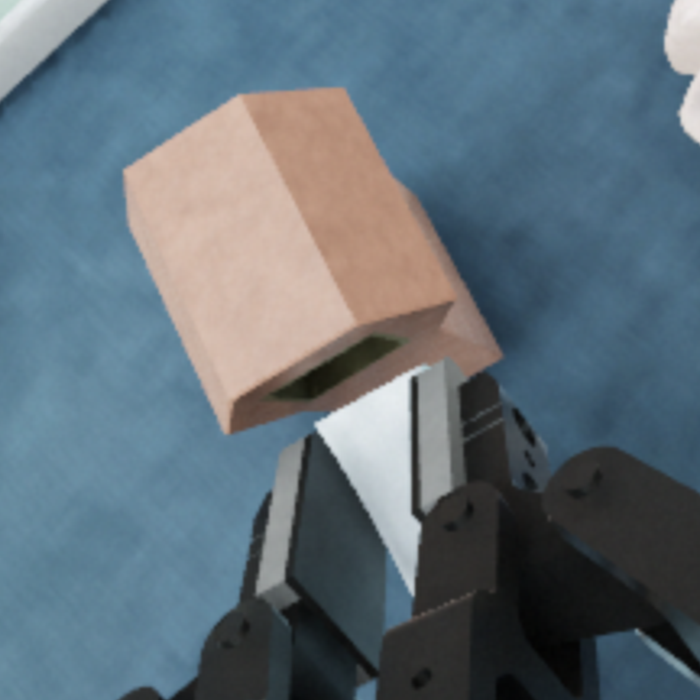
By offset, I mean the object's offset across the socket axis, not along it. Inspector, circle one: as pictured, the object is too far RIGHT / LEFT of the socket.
Right

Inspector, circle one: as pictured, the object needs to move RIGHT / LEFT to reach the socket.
Left

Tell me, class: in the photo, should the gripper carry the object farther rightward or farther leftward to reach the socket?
It should carry it farther leftward.
